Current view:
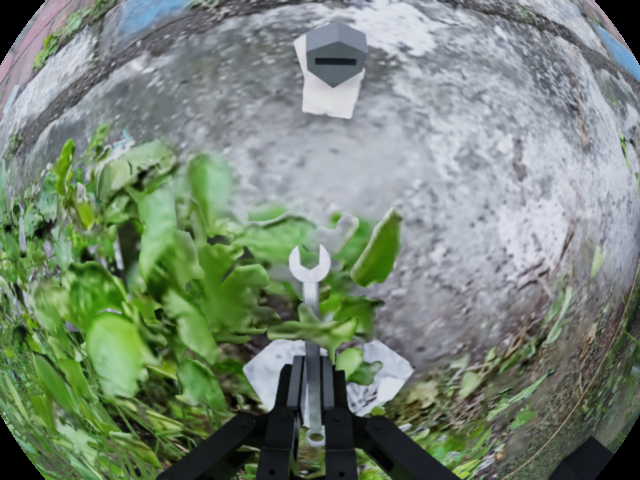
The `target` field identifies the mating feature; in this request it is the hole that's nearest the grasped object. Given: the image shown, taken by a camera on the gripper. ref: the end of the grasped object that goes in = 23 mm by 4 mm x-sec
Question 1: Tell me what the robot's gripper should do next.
Move the grasped object 17.0 mm right and 6.7 mm to the far side. Then slide it straight in.
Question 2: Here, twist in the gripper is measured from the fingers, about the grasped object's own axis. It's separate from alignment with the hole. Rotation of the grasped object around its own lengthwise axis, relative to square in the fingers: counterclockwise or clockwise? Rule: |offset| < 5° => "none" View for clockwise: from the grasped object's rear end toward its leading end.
none
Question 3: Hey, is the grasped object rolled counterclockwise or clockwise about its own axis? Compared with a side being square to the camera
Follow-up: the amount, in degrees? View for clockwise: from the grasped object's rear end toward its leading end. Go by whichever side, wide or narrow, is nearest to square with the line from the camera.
4° counterclockwise
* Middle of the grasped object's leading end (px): (309, 243)
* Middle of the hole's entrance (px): (336, 61)
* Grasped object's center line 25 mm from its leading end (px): (310, 289)
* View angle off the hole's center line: 53°
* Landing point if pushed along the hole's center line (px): (309, 56)
